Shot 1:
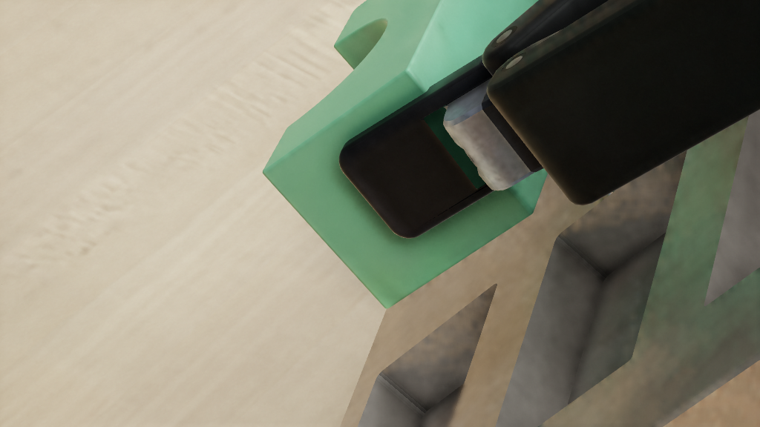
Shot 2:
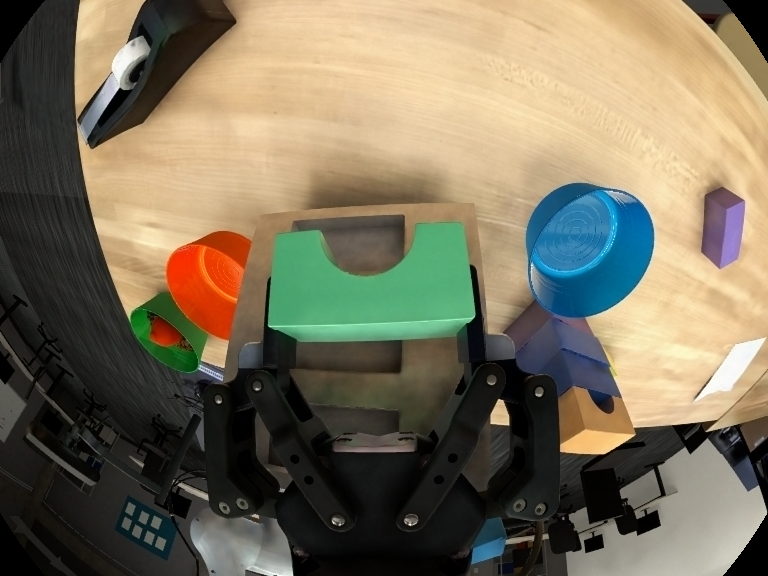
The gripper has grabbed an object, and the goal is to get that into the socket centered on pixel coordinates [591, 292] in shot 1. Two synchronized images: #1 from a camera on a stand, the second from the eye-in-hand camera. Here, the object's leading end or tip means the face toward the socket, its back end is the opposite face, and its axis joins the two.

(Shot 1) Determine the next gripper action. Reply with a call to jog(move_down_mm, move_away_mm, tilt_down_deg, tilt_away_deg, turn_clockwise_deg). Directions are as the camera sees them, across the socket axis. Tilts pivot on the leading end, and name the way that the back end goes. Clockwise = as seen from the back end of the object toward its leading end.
jog(5.5, -28.9, 6, 0, 4)
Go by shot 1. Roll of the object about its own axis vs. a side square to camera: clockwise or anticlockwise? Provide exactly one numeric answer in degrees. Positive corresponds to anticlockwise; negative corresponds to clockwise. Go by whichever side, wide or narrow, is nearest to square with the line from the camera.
-27.2
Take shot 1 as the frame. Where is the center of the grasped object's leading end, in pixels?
[498, 172]
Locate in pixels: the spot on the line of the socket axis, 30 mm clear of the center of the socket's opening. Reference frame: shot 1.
[479, 193]
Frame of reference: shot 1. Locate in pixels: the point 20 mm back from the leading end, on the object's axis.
[434, 101]
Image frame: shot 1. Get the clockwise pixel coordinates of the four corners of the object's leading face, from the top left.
[464, 135], [600, 42], [537, 216], [388, 314]
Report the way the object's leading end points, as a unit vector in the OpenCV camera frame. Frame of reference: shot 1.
[0.65, 0.72, 0.24]
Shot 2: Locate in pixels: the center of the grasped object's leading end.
[376, 300]
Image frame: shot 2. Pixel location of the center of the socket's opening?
[332, 334]
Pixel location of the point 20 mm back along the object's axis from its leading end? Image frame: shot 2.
[371, 287]
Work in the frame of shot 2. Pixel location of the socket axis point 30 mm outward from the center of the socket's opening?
[313, 317]
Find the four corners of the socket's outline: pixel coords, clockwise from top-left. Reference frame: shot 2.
[276, 299], [403, 300], [401, 374], [265, 366]
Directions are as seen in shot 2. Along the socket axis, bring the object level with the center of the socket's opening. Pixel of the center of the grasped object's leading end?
[382, 315]
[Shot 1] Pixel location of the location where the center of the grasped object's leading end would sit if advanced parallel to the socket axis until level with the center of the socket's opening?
[577, 243]
